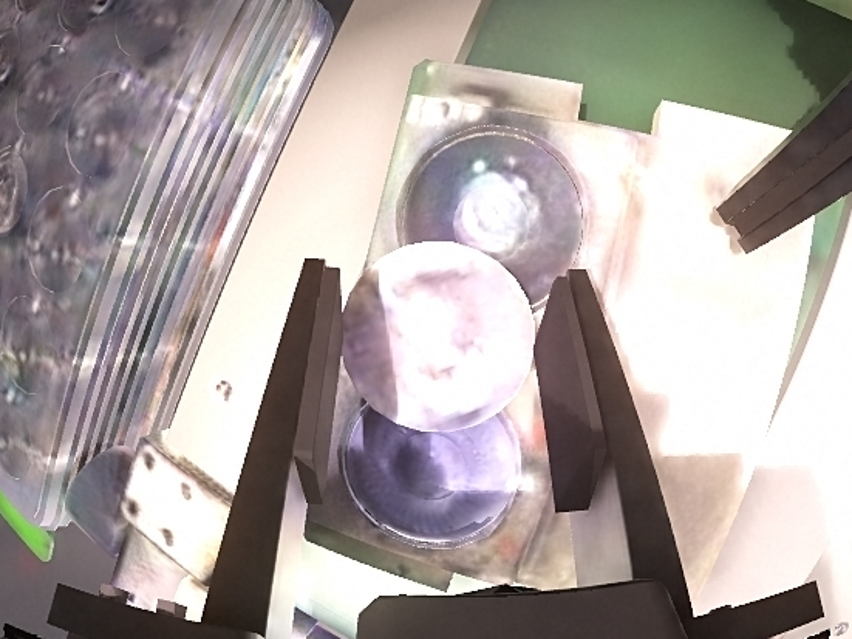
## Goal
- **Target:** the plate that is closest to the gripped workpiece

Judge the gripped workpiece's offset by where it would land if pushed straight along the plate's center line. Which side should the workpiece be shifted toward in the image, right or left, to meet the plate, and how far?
Right, 3.4 mm
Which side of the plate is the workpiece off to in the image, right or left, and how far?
Left, 3.4 mm
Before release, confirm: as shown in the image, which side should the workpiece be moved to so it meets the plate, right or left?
Right
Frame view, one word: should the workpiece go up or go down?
down
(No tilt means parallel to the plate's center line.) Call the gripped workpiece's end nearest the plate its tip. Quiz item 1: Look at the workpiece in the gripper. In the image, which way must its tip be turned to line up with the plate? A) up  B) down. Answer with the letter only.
A
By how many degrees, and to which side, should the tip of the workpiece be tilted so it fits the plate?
16° to the right
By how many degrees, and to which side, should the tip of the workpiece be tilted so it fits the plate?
16° to the right
